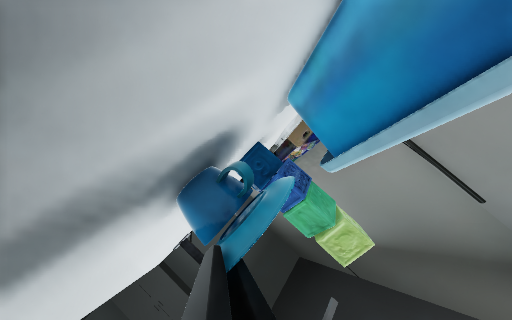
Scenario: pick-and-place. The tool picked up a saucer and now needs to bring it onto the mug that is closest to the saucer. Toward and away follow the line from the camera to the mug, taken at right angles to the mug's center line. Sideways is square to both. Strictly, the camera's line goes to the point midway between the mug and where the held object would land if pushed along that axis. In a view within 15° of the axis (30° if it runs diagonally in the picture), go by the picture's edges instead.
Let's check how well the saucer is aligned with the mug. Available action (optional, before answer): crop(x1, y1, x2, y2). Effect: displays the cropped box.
crop(180, 140, 300, 260)
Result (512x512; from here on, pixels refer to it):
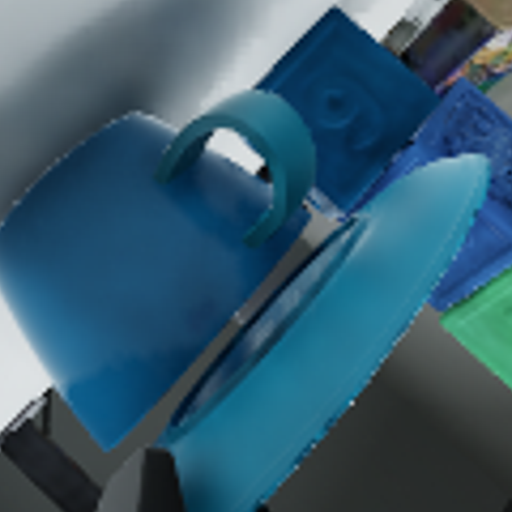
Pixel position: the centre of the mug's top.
[216, 325]
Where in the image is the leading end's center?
[266, 314]
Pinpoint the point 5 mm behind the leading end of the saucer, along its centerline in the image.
[286, 333]
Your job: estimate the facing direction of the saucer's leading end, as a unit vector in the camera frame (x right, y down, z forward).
[-0.73, -0.68, 0.08]
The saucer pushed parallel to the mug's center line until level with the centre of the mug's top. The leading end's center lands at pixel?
[246, 295]
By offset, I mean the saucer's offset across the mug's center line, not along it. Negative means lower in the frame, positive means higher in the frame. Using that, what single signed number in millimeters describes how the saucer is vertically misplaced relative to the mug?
+8 mm
